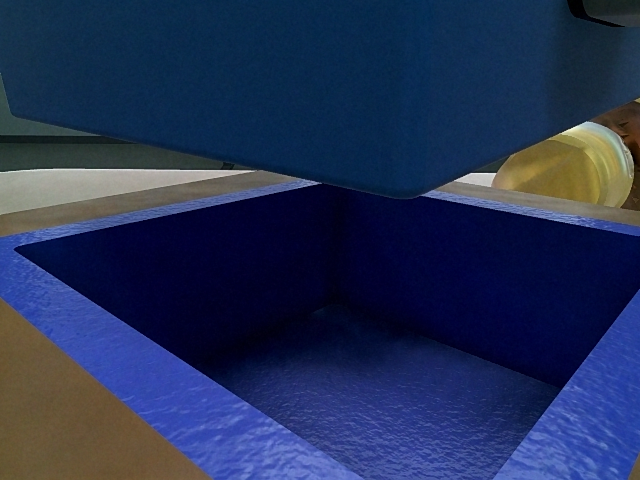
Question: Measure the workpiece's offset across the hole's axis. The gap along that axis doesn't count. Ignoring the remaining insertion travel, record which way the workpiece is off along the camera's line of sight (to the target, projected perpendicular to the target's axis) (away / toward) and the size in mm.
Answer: Away, 6.9 mm
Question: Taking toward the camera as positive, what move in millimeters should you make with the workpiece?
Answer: 6.9 mm
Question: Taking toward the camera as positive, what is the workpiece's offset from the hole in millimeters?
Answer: -6.9 mm
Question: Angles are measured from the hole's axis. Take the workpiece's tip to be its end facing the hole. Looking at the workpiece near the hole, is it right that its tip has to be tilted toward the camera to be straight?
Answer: Yes
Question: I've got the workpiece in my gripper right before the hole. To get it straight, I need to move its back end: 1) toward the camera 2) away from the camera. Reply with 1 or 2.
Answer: 2
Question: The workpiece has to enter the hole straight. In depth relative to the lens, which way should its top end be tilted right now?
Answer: Away from the lens
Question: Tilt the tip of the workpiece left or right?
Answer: Left
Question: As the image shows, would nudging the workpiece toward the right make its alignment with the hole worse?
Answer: No
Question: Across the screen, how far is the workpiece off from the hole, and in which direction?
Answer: 2.6 mm to the left
